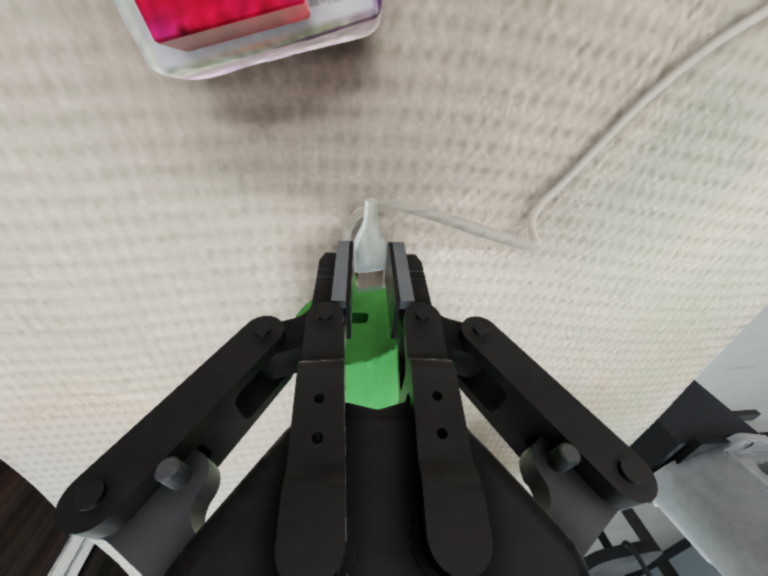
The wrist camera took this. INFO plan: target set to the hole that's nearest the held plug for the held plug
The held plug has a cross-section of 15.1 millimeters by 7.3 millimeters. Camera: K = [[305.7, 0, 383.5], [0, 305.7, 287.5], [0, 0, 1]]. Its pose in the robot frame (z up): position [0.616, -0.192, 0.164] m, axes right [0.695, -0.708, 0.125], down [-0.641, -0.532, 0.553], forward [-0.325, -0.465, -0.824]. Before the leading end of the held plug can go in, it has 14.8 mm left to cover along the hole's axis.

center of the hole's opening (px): (352,317)
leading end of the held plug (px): (368,289)
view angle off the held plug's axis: 55.0°
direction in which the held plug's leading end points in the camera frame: [-0.05, 0.82, 0.57]
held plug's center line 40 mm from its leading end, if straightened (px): (360,209)
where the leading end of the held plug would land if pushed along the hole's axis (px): (371,313)
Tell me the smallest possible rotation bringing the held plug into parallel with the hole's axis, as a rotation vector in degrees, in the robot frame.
[-1, 1, 6]
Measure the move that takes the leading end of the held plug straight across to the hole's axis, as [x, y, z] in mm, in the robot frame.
[-7.2, 6.5, 1.4]
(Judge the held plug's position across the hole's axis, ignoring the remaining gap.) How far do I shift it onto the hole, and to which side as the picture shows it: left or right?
9.7 mm to the left
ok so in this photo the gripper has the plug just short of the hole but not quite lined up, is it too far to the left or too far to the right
too far to the right
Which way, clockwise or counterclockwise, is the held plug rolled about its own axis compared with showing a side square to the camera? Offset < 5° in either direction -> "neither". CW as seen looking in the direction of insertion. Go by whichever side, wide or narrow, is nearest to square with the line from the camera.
counterclockwise
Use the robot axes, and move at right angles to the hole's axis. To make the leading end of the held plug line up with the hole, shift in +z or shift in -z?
+z
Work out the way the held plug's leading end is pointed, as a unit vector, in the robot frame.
[-0.74, -0.67, -0.02]
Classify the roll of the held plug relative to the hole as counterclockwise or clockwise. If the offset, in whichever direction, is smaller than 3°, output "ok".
counterclockwise
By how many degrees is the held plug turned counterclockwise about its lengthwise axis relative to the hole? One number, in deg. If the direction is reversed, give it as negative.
23.6
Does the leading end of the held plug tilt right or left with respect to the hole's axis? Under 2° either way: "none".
left
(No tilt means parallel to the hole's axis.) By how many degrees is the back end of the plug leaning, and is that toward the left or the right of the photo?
5.9°, toward the right.
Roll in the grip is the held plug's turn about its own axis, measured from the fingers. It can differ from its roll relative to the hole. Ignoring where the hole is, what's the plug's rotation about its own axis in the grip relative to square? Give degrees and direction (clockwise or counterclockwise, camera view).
14.4° counterclockwise
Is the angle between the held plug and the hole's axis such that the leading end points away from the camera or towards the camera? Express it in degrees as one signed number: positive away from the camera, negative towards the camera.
1.1
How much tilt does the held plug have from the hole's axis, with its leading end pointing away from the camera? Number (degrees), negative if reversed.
1.1
